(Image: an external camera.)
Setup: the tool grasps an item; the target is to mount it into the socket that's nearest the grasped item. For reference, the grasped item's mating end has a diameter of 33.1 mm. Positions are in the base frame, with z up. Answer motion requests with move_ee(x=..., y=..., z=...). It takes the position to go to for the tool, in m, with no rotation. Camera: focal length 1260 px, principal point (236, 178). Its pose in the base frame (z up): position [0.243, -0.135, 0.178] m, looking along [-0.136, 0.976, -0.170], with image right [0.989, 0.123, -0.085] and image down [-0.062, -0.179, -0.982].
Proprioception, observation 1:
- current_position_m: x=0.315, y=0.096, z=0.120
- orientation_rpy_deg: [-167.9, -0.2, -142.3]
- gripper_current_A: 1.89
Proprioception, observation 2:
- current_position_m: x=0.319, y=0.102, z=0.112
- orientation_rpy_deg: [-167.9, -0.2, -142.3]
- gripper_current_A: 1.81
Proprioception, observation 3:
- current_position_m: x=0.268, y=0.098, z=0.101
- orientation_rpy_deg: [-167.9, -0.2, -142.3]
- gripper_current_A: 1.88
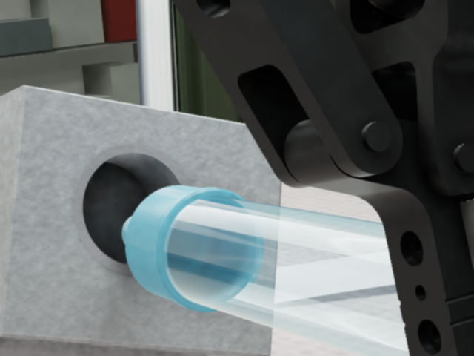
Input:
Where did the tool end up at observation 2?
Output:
x=0.319, y=0.102, z=0.112
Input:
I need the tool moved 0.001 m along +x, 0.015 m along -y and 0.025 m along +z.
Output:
move_ee(x=0.269, y=0.083, z=0.126)
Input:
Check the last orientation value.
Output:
[-167.9, -0.2, -142.3]
